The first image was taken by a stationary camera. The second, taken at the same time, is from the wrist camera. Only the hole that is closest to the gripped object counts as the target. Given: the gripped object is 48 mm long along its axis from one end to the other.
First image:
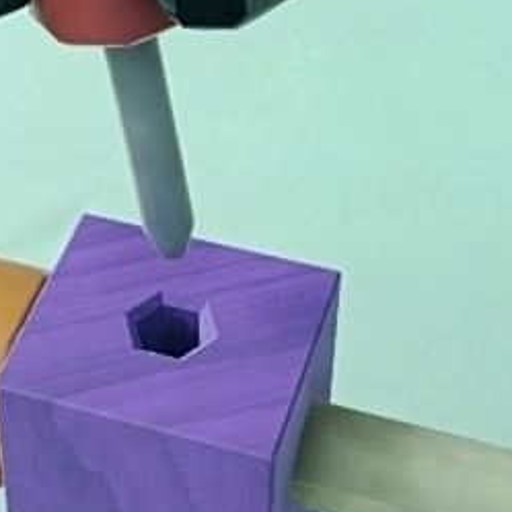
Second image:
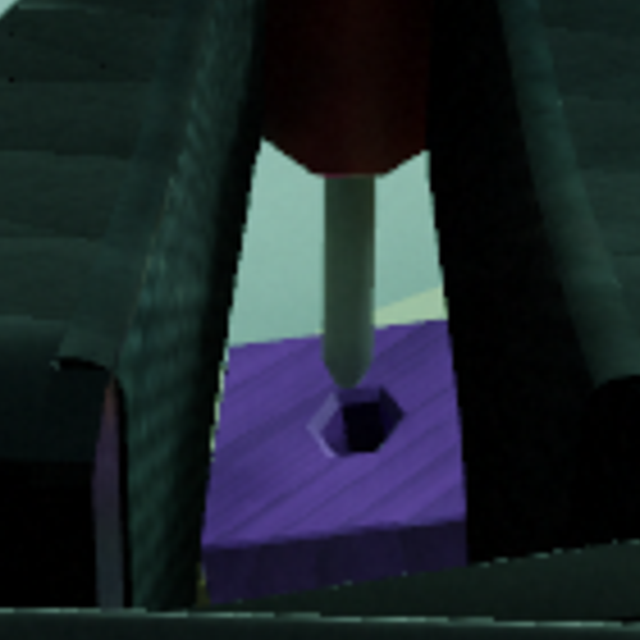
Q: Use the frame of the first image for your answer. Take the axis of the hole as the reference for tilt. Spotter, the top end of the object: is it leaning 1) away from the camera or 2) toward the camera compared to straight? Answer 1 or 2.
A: 1
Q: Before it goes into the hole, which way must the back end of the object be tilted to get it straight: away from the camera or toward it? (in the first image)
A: The back end must be tilted 6.9° toward the camera.
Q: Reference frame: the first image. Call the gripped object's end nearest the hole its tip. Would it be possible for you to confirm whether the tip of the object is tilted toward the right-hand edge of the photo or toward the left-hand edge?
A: It is tilted toward the right-hand edge.
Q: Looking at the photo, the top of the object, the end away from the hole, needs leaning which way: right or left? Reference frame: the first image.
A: right
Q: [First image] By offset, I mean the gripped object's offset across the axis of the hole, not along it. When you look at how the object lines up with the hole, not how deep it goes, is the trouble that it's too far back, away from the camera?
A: Yes
